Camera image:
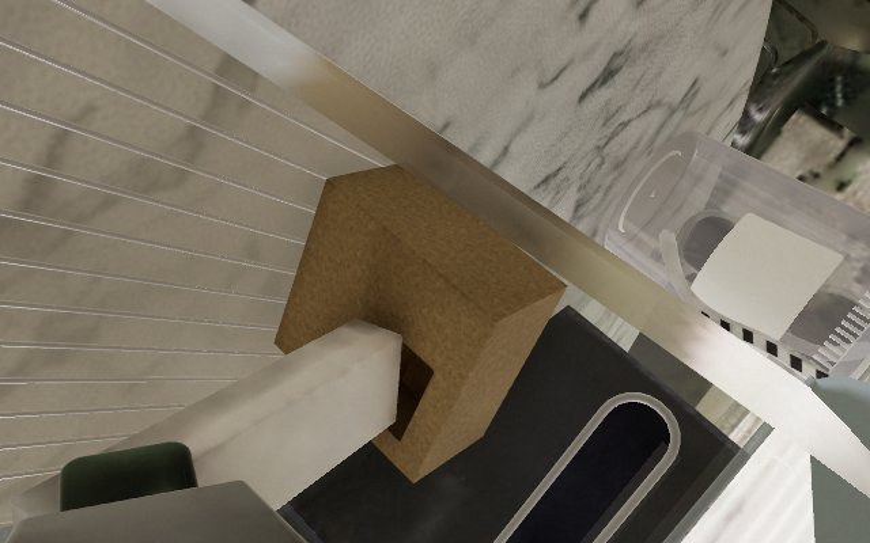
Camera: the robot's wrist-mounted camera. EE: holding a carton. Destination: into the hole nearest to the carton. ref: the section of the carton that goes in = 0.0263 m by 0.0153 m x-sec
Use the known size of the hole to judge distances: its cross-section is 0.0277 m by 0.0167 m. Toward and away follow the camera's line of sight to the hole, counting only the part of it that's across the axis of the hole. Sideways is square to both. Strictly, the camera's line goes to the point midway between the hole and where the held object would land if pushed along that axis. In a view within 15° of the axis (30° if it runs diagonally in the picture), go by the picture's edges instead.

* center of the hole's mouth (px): [395, 387]
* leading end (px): [376, 369]
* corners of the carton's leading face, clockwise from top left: [356, 317], [404, 334], [396, 421], [351, 402]
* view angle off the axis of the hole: 48 deg
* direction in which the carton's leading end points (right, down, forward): [0.52, -0.27, 0.81]
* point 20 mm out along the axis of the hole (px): [341, 415]
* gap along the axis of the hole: 1.6 mm
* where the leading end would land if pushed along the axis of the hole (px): [380, 367]
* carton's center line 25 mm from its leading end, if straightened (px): [307, 403]
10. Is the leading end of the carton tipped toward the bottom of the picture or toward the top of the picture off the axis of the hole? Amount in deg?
4 deg up
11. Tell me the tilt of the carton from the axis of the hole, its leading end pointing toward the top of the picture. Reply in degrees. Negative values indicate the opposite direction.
4
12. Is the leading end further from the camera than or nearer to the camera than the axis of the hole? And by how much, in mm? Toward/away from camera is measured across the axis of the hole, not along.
1.7 mm further
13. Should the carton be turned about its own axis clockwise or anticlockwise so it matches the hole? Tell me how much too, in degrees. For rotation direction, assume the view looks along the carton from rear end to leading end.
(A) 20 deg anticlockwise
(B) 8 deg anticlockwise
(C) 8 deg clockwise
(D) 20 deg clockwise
D
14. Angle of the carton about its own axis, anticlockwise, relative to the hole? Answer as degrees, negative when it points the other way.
20
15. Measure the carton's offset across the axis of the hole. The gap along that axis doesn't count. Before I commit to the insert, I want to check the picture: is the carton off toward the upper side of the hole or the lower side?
It's off toward the upper side in the picture.
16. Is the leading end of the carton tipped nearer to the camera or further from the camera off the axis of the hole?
further
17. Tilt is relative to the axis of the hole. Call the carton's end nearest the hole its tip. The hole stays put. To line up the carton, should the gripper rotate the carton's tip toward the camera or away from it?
Rotate the tip 5° toward the camera.
